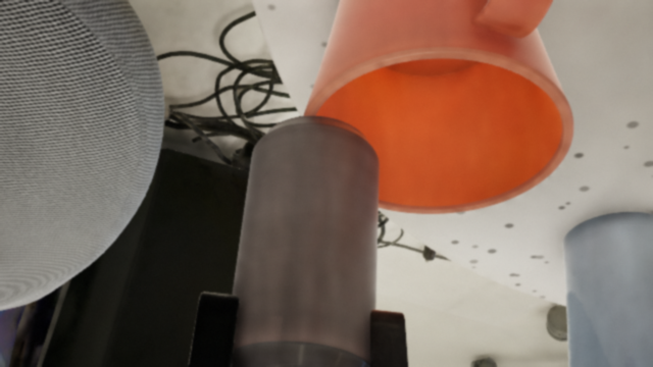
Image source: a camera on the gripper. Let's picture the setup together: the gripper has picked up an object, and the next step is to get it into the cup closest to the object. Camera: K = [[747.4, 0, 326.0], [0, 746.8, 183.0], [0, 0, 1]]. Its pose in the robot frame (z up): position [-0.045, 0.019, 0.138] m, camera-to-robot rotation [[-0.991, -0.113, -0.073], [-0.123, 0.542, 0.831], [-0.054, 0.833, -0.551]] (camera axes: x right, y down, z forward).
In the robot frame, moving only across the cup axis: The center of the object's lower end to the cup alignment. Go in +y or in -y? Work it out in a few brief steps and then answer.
Move right ≈ 25.6 mm, along [-0.99, -0.16, 0.00]
Move away from the camera ≈ -2.0 mm, along [-0.16, 0.99, 0.00]
y: 25.6 × -0.16 + -2.0 × 0.99 = -6.1 mm
=> -y

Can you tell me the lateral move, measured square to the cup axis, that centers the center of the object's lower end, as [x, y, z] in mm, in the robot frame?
[-24.9, -6.1, 0.0]

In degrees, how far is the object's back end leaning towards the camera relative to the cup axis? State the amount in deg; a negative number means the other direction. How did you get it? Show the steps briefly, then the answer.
If it were straight, the object would be seen about 54° from end-on
It's seen about 54° from end-on
Its back end leans 54 - 54 = 0°
=> 0

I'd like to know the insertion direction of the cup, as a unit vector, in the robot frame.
[0.00, 0.00, -1.00]

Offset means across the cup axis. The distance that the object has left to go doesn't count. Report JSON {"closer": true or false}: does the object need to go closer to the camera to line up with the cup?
{"closer": true}

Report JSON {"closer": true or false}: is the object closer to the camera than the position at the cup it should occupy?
{"closer": false}

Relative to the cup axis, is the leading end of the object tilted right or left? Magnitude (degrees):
0°

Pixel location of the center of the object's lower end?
(316,149)

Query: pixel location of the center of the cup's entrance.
(434,145)

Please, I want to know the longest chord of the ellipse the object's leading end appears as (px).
113

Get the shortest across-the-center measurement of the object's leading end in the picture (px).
67

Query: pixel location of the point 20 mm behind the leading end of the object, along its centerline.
(310,227)

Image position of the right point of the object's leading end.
(373,150)

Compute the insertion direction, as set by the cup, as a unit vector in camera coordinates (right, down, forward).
[0.05, -0.83, 0.55]

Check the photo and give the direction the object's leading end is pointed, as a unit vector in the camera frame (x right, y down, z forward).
[0.06, -0.83, 0.55]

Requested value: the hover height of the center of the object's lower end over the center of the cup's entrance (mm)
0.1

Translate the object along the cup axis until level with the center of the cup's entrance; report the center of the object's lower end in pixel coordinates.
(316,148)

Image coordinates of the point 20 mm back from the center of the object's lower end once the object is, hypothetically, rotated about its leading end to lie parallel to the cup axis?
(310,227)
